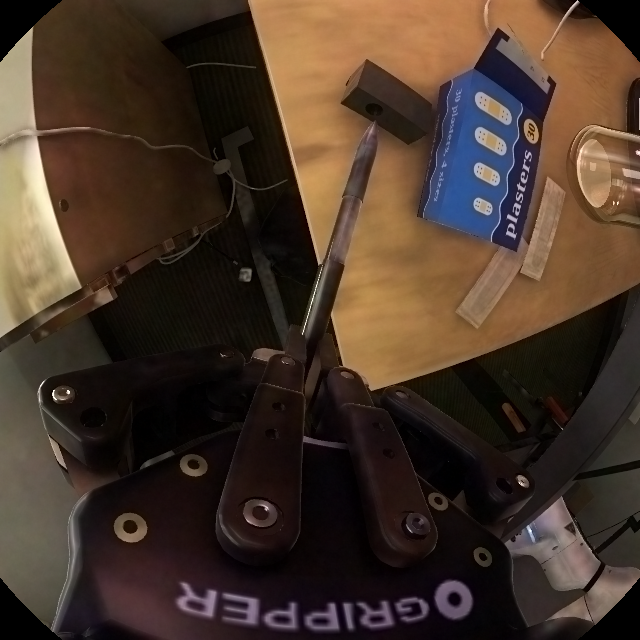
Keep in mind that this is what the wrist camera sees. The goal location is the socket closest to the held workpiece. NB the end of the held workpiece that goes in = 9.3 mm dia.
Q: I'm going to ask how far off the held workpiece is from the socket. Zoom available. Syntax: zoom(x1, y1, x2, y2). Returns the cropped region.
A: zoom(330, 80, 430, 180)
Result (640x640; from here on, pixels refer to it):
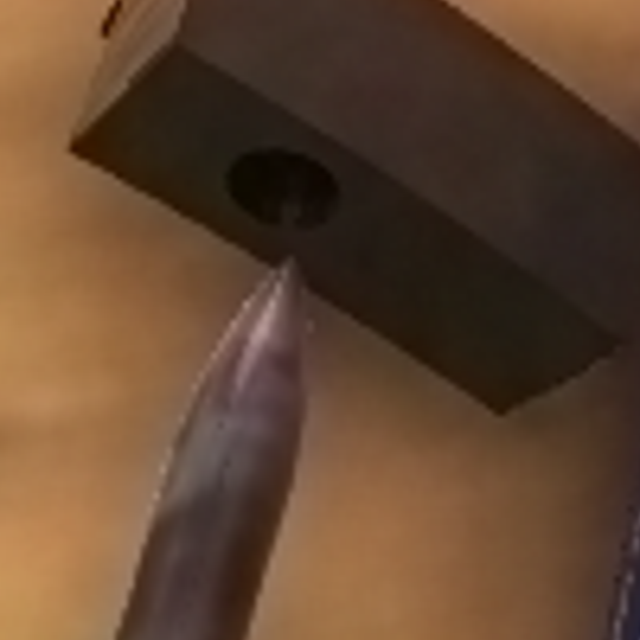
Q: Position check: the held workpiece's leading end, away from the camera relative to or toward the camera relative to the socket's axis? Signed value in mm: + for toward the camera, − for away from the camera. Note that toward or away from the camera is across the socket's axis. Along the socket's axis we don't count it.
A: -0.2
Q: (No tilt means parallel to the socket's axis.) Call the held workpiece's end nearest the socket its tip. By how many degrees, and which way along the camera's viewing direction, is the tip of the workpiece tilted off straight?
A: 4° toward the camera
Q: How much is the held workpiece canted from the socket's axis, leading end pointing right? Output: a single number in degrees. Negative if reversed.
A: 1
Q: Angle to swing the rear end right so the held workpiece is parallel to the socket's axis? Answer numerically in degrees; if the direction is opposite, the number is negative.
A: 1
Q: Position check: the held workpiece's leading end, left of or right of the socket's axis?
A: right
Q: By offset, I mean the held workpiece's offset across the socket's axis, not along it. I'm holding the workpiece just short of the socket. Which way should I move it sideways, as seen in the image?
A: Left.
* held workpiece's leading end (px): [291, 262]
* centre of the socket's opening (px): [283, 189]
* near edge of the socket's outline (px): [293, 151]
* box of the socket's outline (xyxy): [226, 149, 341, 229]
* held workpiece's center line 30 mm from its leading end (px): [210, 539]
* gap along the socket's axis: 8.7 mm
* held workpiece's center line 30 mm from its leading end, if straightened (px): [223, 528]
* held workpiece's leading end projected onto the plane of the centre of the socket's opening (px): [308, 197]
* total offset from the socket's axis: 2.2 mm
